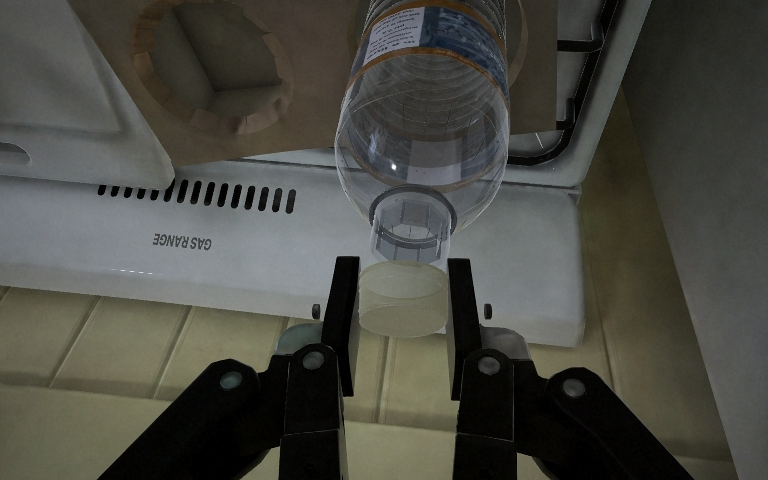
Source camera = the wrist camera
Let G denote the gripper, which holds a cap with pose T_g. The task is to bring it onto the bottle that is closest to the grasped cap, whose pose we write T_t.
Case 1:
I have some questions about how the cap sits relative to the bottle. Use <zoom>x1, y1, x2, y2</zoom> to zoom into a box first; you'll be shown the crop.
<zoom>310, 190, 490, 370</zoom>
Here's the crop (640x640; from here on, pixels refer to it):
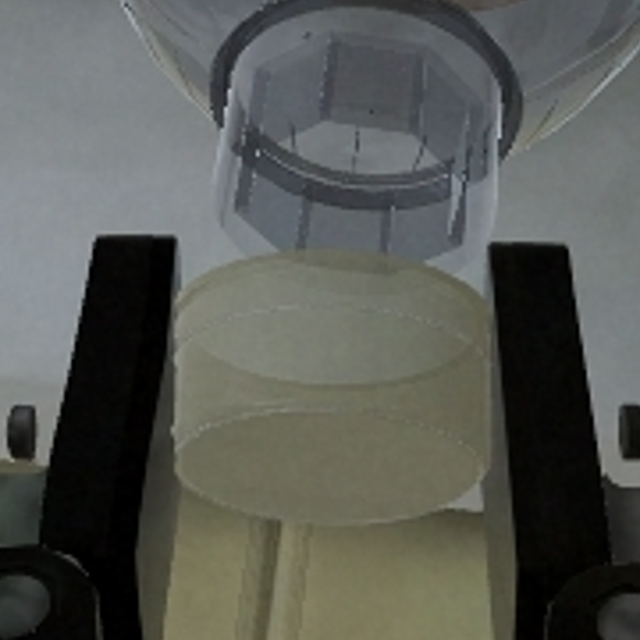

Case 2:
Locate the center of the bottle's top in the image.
[353, 196]

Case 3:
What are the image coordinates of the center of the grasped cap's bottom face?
[330, 324]

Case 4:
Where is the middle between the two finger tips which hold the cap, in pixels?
[331, 319]

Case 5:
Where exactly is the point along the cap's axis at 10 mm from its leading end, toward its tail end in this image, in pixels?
[328, 434]

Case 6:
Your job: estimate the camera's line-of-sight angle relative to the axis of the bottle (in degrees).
49

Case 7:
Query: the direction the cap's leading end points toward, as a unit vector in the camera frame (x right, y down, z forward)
[0.04, -0.87, 0.50]

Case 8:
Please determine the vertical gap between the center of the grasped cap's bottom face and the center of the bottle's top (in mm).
10.8

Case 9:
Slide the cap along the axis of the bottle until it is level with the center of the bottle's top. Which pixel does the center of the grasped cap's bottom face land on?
[342, 228]

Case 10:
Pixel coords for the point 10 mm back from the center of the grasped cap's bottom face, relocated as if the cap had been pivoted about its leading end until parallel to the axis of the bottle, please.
[319, 421]

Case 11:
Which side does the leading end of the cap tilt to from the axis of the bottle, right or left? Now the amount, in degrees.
5 degrees left

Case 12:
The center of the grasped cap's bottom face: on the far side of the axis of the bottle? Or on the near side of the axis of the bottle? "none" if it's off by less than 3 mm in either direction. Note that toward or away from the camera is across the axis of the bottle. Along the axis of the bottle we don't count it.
Far side

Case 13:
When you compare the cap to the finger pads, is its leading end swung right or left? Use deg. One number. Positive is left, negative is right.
0

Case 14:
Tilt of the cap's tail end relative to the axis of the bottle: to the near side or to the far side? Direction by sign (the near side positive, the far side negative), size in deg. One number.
-12
